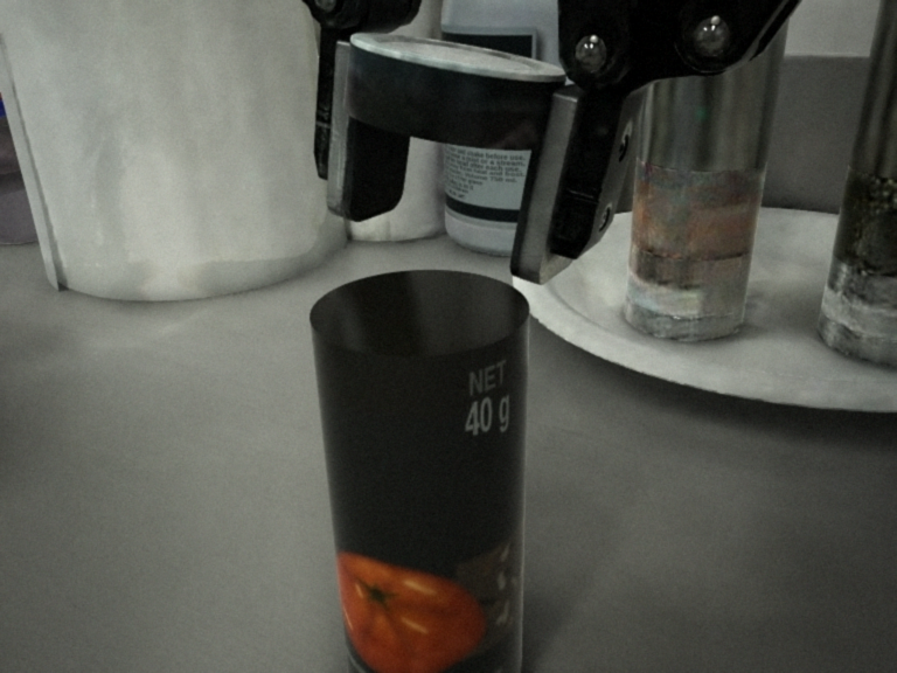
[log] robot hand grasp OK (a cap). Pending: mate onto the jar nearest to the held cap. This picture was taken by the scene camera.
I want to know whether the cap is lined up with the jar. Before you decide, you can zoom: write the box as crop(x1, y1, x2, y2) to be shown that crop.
crop(220, 0, 680, 460)
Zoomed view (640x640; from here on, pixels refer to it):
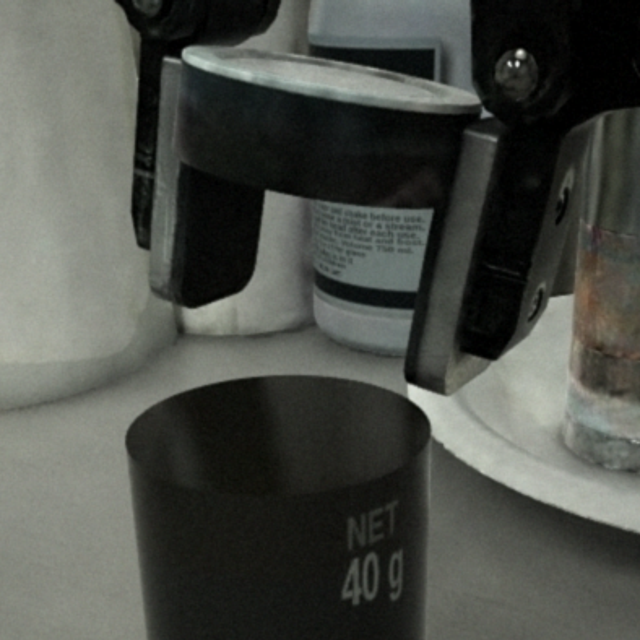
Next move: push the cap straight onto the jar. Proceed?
Not yet. Swing the cap's top 10° to the left, pivoting on its bottom. Move the cap 6.5 mm to the left and 20.5 mm toward the viewer. Then push it straight on.
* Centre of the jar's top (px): (278, 427)
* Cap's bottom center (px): (318, 170)
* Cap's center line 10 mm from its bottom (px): (330, 95)
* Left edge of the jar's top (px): (124, 431)
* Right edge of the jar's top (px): (432, 422)
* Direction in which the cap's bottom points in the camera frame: [-0.16, 0.89, 0.42]
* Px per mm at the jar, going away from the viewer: 3.0
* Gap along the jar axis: 29.4 mm
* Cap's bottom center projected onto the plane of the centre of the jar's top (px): (323, 372)
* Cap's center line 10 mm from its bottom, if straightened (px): (317, 94)
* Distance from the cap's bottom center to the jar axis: 21.5 mm
